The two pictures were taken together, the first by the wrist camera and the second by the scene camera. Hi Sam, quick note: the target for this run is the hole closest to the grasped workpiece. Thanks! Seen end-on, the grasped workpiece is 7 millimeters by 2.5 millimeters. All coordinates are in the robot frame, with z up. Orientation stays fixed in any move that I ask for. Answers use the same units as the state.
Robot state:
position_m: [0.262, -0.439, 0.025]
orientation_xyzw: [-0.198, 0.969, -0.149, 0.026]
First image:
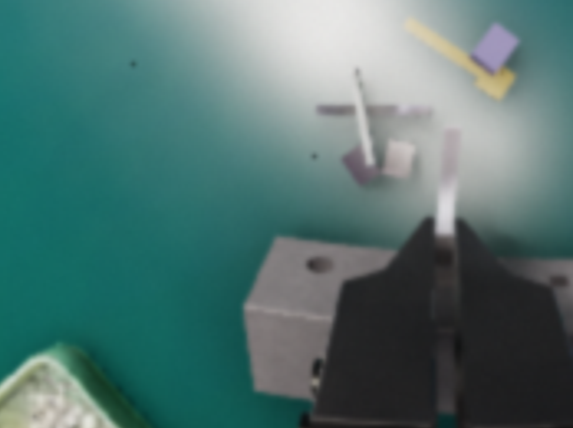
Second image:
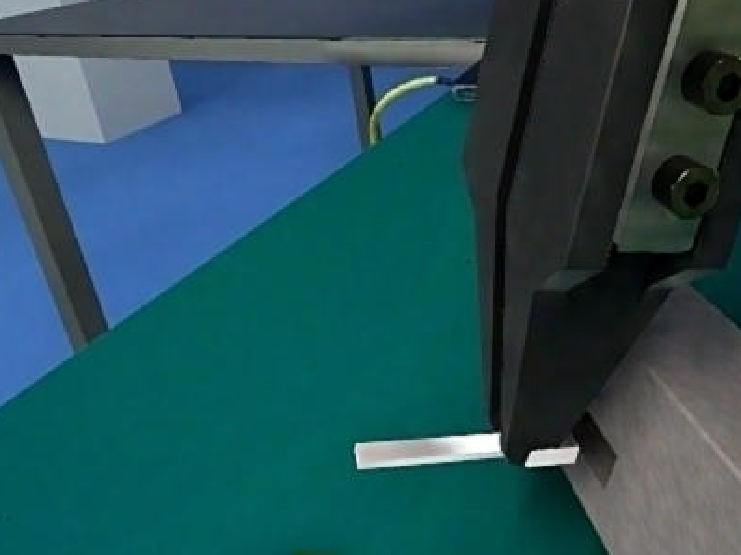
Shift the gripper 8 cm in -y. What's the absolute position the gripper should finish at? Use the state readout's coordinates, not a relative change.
[0.262, -0.519, 0.025]
